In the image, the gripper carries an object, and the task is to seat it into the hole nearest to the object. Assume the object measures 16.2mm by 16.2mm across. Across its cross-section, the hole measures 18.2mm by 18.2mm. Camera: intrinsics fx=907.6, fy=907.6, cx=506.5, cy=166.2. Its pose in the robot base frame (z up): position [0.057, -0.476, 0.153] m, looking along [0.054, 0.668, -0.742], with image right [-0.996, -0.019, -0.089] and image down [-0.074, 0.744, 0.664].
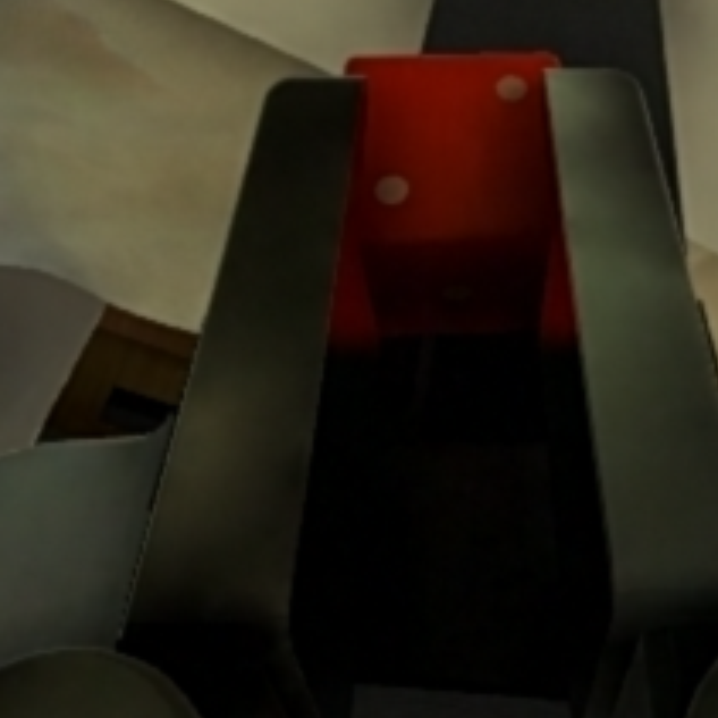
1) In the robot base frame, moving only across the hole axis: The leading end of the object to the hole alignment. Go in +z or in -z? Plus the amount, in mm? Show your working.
Move right ≈ 5.8 mm, along [-1.00, 0.00, -0.09]
Move away from the camera ≈ -3.0 mm, along [0.09, 0.00, -1.00]
z: 5.8 × -0.09 + -3.0 × -1.0 = 2.5 mm
=> +z, 2.5 mm

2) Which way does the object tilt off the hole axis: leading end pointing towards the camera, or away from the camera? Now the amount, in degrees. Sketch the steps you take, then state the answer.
If it were straight, the object would be seen about 43° from end-on
It's seen about 29° from end-on
Its back end leans 43 - 29 = 14° towards the camera, so its leading end points away from the camera
=> Away, 14°

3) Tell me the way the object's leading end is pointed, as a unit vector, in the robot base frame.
[0.04, 0.97, -0.25]

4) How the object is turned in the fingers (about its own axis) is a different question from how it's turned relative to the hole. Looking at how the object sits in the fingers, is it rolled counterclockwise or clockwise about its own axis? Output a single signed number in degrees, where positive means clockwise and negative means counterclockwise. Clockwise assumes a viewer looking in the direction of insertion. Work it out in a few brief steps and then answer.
Across its leading end, its midline runs from [360, 251] to [552, 245]
Square in the fingers, that would run from [360, 250] to [552, 246]
So it's rolled about 1° counterclockwise
=> -1

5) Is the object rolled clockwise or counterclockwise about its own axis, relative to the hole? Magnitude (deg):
Counterclockwise, 7°

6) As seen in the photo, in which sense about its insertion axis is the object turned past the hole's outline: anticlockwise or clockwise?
anticlockwise

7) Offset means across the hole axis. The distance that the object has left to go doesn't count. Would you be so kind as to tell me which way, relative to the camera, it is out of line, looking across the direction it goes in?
Away from the camera

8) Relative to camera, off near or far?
Far

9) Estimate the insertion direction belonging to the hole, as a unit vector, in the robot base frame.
[0.00, 1.00, 0.00]

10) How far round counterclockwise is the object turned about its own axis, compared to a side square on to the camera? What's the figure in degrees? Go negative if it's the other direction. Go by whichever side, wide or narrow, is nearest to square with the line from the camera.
0

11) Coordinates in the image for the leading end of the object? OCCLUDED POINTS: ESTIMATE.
[457, 248]

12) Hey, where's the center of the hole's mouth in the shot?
[523, 350]

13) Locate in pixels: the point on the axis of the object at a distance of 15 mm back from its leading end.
[454, 145]

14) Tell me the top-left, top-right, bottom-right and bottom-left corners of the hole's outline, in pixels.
[434, 266], [623, 279], [629, 449], [405, 433]

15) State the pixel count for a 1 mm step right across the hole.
11.3

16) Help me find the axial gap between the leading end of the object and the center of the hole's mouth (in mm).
9.8 mm

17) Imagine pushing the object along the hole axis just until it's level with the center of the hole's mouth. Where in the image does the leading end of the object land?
[458, 322]
